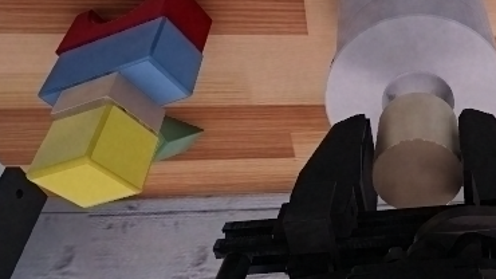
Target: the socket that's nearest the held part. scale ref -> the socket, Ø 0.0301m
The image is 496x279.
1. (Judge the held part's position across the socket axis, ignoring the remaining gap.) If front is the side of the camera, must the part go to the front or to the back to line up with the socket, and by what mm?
To the back, 8.0 mm.
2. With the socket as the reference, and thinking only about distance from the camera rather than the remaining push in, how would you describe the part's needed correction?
Further from the camera
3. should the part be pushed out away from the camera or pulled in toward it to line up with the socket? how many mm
pushed out away from the camera, 8.0 mm
